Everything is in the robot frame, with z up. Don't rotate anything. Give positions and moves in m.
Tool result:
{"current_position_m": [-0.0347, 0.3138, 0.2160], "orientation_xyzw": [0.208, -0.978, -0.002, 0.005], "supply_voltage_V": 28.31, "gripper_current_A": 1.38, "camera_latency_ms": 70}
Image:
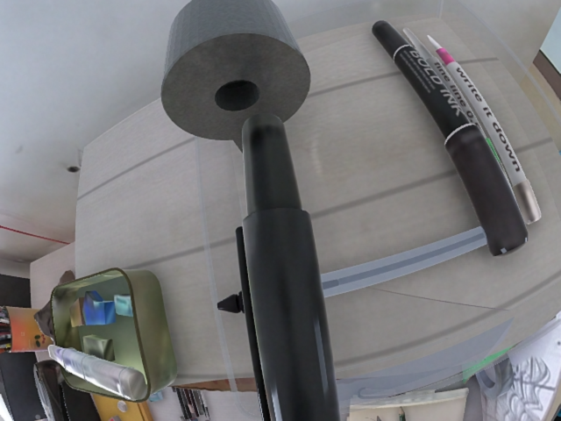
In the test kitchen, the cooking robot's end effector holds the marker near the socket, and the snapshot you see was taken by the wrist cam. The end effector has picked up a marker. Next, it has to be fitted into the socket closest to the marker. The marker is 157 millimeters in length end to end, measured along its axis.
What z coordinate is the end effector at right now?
0.2160 m
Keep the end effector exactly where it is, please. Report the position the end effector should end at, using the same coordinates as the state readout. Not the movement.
[-0.0347, 0.3138, 0.2160]
